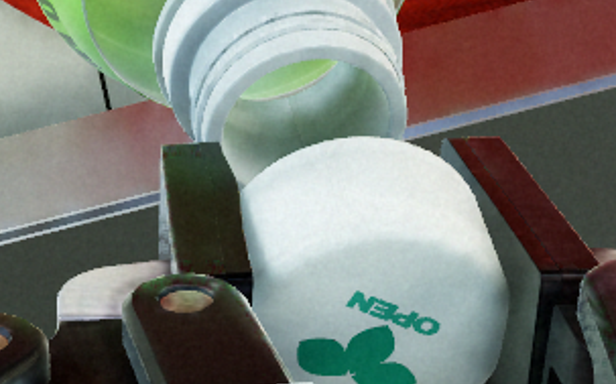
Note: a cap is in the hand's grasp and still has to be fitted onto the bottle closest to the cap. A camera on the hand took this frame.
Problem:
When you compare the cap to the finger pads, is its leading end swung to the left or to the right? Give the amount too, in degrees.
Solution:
Right, 0.4 degrees
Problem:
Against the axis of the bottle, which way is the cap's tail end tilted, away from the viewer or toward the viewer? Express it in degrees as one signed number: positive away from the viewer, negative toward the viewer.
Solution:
-5.4
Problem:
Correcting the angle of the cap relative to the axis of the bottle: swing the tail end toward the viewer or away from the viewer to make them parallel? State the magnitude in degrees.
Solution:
Away, 5.4 degrees
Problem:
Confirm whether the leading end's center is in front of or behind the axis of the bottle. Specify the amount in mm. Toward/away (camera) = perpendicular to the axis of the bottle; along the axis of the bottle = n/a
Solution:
0 mm
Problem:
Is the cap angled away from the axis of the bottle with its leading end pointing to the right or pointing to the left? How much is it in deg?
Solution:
Right, 2.7 degrees
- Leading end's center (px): (346, 243)
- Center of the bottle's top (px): (306, 132)
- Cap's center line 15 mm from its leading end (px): (369, 329)
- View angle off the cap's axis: 38.5 degrees
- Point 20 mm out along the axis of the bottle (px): (343, 238)
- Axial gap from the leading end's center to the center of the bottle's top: 21 mm
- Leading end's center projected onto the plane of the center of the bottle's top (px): (307, 131)
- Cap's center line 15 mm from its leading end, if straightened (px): (378, 336)
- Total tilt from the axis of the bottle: 6.0 degrees
